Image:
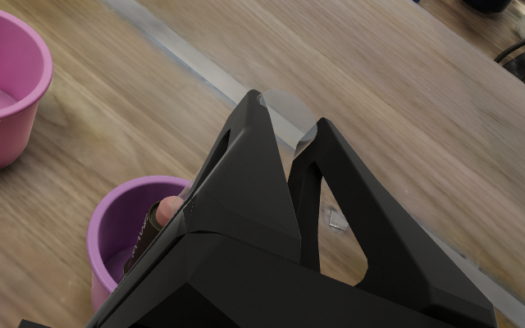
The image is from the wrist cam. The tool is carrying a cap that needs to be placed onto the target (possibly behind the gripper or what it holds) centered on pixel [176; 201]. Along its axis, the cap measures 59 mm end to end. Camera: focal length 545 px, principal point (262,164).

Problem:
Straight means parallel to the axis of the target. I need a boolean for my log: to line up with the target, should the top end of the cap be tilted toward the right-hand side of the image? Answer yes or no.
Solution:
no
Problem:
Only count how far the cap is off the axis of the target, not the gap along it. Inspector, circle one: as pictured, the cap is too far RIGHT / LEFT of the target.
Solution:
Right
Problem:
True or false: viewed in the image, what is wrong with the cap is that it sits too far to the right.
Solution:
True
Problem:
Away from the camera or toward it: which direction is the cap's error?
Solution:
Toward the camera.
